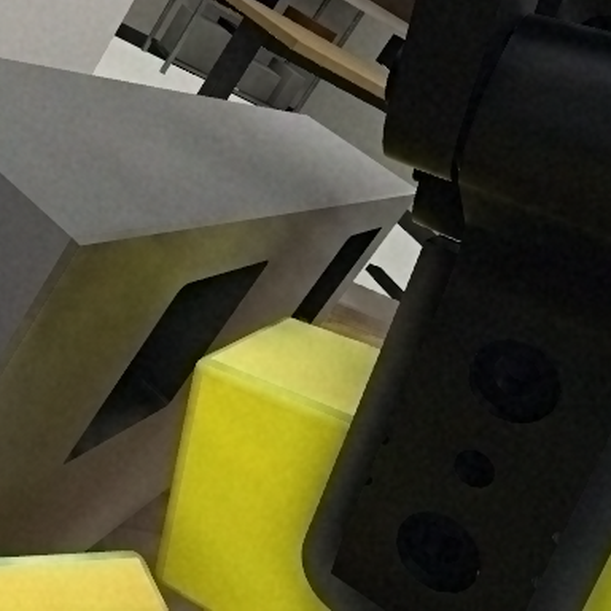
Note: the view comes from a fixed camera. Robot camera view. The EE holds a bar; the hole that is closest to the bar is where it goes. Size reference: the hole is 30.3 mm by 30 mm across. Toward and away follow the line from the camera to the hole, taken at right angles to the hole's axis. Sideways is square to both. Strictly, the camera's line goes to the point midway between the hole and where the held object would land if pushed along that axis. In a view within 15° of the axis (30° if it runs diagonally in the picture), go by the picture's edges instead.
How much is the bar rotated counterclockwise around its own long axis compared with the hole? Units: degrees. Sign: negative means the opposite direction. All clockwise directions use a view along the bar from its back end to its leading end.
2.5

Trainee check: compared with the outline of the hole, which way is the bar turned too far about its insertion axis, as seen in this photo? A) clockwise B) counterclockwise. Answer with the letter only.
B

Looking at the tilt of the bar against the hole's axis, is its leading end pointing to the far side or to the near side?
Far side

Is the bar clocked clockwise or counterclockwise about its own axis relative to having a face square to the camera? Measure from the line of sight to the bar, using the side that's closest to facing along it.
Counterclockwise

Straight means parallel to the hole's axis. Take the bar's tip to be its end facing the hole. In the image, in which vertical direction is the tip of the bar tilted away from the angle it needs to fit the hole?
Down

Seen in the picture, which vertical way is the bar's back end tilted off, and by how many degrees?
Up, 18.6°

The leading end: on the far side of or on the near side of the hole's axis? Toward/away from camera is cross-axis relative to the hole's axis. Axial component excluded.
Far side

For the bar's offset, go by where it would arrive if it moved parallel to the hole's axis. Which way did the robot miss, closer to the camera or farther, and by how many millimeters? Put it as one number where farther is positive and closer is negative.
+3 mm

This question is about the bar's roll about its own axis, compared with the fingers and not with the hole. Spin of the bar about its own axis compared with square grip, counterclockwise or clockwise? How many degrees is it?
Counterclockwise, 1.3°

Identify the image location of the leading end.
[222, 433]

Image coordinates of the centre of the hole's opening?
[174, 354]

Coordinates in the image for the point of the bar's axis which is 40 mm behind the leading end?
[554, 584]

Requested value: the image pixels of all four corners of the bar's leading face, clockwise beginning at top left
[191, 356], [283, 312], [246, 491], [148, 579]

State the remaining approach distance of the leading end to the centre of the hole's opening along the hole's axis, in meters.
0.011 m

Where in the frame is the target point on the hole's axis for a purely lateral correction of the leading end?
[236, 412]
